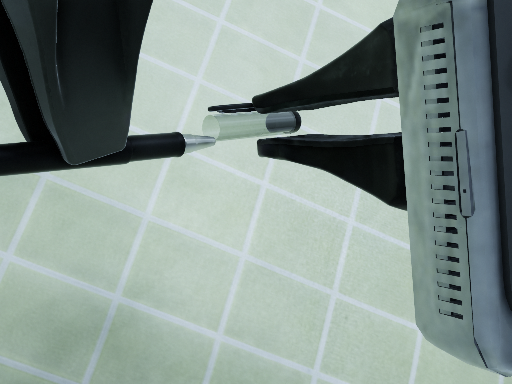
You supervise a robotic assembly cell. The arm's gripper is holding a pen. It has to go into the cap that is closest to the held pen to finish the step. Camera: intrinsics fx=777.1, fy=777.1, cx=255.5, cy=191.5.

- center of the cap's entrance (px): (211, 128)
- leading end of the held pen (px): (213, 141)
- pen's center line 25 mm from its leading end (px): (154, 146)
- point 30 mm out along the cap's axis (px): (142, 134)
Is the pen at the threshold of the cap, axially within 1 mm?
no
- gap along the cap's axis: 5 mm
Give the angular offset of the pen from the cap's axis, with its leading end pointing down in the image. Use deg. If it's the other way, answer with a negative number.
1
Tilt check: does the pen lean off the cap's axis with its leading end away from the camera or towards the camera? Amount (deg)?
0°
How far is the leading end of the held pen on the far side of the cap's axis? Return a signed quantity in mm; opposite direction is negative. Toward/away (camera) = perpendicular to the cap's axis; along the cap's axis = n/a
-7
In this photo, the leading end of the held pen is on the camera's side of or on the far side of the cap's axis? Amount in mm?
7 mm to the camera's side
